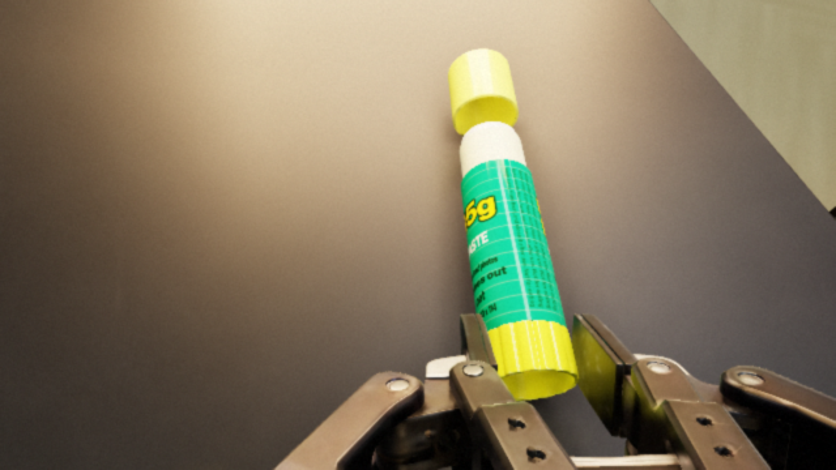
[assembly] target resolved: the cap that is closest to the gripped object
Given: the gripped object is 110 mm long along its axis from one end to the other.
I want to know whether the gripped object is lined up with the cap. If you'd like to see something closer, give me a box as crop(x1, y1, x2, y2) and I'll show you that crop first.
crop(350, 50, 640, 340)
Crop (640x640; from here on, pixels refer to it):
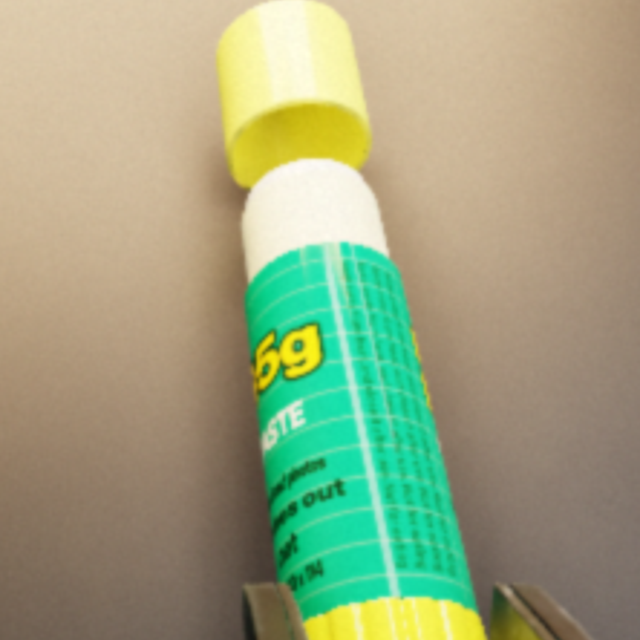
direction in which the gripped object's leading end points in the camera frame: [-0.04, -0.82, 0.57]
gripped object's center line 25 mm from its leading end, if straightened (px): [322, 305]
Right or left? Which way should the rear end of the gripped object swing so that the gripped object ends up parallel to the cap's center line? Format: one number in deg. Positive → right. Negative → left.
-1
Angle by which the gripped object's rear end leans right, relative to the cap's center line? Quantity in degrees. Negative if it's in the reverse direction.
+1
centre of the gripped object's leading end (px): [306, 203]
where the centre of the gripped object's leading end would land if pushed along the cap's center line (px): [298, 150]
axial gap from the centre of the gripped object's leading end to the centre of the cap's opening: 13.9 mm
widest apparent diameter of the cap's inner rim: 136 px
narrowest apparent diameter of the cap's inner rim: 90 px
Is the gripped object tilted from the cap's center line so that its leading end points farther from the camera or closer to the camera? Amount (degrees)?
5° farther
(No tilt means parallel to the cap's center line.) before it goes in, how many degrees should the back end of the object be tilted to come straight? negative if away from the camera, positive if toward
-5°
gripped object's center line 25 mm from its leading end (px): [322, 297]
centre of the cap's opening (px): [298, 152]
